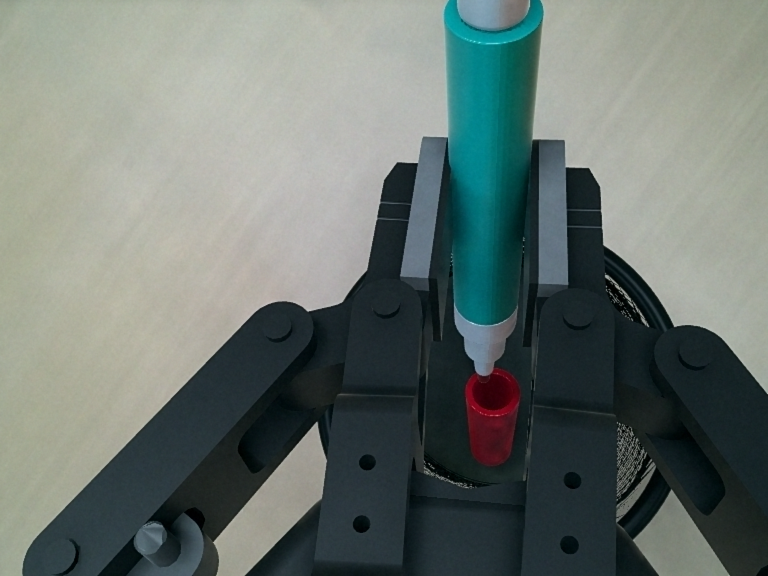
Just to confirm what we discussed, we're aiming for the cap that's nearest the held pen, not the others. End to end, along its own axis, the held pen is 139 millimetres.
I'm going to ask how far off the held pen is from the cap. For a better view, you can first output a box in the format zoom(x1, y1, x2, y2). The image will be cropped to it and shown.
zoom(410, 330, 540, 460)
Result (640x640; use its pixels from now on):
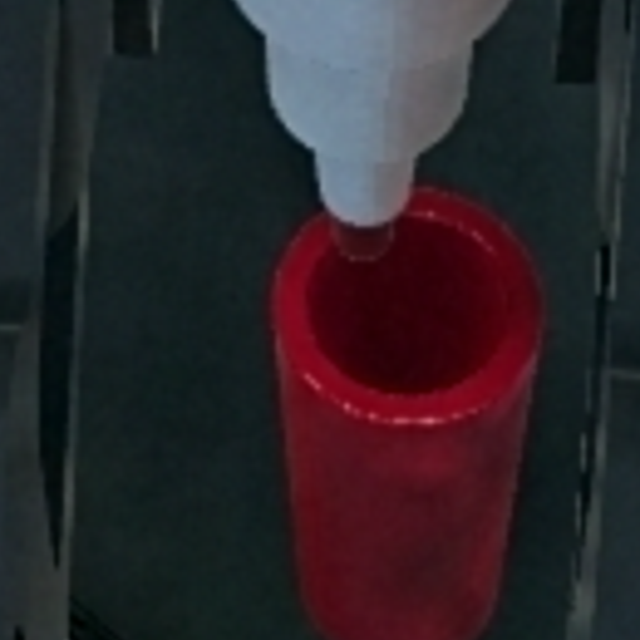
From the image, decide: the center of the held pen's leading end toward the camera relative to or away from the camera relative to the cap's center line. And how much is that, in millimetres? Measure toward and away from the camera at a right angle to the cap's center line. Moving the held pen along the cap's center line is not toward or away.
toward, 1.8 mm
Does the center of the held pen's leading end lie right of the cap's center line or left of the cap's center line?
left
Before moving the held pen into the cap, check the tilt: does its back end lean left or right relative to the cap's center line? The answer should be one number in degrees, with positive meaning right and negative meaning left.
0
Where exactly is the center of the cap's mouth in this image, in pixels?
x=407, y=302
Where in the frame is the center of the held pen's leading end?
x=363, y=243
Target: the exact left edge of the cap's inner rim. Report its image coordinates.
x=307, y=298
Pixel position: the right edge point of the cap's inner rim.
x=508, y=307
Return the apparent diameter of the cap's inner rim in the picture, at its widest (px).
201 px
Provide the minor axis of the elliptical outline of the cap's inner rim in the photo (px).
177 px
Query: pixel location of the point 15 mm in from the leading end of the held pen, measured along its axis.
x=366, y=121
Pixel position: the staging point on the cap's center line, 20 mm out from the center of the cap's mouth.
x=413, y=145
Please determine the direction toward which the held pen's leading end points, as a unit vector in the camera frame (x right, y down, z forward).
[0.09, 0.56, 0.83]
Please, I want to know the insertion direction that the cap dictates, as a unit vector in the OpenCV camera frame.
[0.10, 0.57, 0.82]
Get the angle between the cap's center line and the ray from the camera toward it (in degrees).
27 deg
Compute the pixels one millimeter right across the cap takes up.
16.2
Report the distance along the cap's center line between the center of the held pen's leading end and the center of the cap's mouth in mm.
11.1 mm
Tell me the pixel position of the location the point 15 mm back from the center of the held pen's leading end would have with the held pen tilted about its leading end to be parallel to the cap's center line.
x=365, y=118
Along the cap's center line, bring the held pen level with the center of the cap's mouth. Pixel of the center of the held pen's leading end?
x=362, y=327
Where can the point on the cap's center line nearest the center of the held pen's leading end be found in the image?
x=410, y=218
